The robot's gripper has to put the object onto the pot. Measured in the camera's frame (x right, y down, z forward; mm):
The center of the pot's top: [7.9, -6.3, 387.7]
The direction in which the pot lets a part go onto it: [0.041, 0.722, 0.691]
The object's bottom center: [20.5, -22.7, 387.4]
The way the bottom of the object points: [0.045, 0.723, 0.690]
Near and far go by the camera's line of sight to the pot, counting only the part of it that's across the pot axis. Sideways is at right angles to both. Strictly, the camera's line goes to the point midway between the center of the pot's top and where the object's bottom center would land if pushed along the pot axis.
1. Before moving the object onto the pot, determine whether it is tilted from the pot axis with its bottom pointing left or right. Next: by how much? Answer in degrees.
0°
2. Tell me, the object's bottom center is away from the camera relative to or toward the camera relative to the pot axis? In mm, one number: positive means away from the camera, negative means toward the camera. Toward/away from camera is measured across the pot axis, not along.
11.3
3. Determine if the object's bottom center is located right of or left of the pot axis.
Right
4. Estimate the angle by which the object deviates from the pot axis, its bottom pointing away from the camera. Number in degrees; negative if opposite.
0
